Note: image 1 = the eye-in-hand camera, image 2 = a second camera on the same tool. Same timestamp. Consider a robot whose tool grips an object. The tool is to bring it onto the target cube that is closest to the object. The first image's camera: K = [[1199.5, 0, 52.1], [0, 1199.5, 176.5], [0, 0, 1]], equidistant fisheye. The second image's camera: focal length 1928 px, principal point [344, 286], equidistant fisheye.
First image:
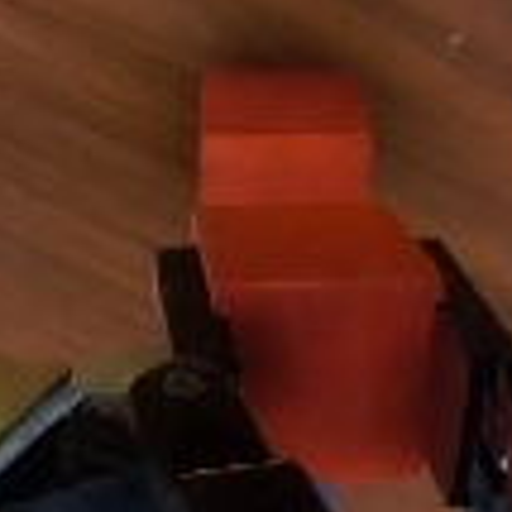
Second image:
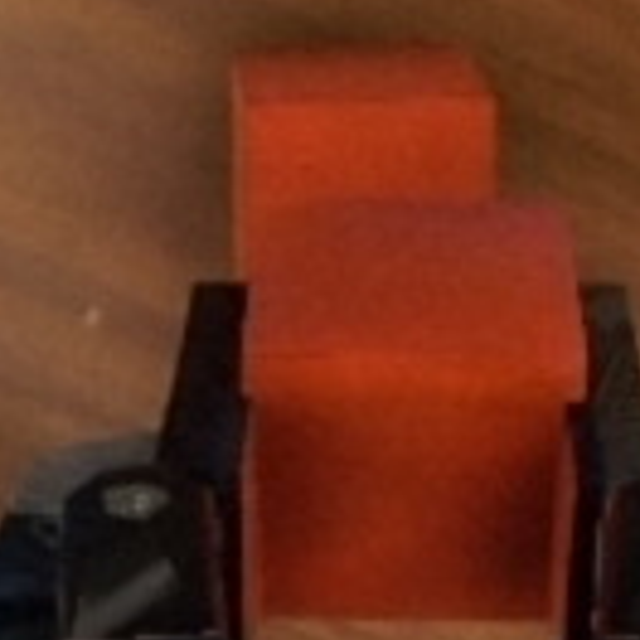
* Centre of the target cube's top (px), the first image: [282, 213]
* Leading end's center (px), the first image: [286, 294]
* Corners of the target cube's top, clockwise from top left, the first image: [198, 129], [373, 134], [359, 291], [195, 286]
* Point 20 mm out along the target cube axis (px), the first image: [286, 271]
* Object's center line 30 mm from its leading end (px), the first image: [326, 384]
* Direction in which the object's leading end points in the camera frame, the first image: [0.01, -0.29, 0.96]
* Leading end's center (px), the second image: [408, 324]
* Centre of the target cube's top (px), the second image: [371, 225]
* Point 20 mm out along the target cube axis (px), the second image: [395, 289]
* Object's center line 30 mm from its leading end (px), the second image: [410, 500]
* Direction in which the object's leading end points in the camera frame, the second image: [0.02, -0.49, 0.87]
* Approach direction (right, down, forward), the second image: [-0.11, -0.36, 0.93]
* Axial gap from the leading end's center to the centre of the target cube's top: 28.1 mm
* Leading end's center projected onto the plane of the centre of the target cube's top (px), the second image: [374, 231]
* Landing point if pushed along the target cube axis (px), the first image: [281, 209]
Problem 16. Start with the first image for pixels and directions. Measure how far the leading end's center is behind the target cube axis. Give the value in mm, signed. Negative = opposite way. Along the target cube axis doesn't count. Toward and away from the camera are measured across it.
-0.7
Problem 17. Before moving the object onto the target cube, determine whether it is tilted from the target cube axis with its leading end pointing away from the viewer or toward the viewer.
Away
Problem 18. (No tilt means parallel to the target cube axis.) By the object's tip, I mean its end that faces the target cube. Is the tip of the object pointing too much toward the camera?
No
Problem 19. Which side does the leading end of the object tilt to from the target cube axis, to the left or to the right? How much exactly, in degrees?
Left, 9°
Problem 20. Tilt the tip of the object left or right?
Right
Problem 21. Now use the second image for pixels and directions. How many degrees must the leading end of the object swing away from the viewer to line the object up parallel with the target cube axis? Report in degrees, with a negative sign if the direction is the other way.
6
